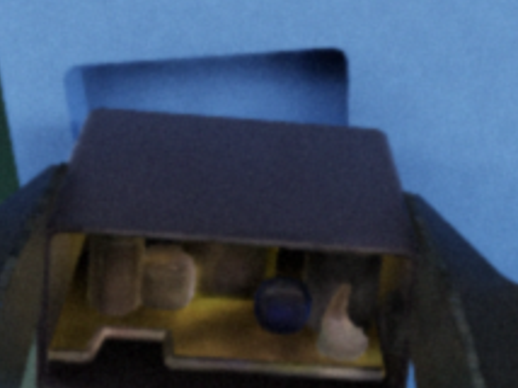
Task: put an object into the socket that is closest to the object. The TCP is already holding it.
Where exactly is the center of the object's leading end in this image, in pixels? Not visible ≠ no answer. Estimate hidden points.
[232, 187]
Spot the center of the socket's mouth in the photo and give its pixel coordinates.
[211, 126]
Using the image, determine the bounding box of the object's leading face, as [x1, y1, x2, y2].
[80, 102, 390, 267]
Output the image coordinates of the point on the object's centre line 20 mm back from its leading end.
[230, 248]
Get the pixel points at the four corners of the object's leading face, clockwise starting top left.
[86, 102], [390, 126], [371, 267], [80, 246]
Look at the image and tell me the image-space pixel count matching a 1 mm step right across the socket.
5.5
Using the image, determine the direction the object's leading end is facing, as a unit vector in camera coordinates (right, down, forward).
[-0.02, -0.29, 0.96]
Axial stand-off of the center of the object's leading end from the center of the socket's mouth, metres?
0.0184 m
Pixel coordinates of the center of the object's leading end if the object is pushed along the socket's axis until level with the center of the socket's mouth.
[237, 136]
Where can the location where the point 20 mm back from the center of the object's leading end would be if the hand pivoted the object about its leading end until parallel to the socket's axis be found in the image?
[227, 255]
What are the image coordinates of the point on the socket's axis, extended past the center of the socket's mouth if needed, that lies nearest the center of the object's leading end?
[204, 176]
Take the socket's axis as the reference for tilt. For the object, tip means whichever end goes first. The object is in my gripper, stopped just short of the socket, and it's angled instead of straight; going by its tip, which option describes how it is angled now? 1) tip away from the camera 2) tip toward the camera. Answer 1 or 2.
1
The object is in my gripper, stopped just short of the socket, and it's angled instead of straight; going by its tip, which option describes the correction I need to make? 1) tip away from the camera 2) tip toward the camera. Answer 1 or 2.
2
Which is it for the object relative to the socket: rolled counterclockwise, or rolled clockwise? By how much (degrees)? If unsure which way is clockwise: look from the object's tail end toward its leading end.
9.7° clockwise
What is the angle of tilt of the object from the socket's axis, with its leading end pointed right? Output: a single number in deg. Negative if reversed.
-1.0
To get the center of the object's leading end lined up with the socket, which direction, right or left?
Left
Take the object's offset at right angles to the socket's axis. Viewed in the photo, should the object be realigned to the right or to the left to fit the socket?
Left
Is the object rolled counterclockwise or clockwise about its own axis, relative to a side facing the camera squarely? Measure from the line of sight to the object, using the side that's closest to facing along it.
Clockwise
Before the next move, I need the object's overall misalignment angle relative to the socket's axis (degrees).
3.8
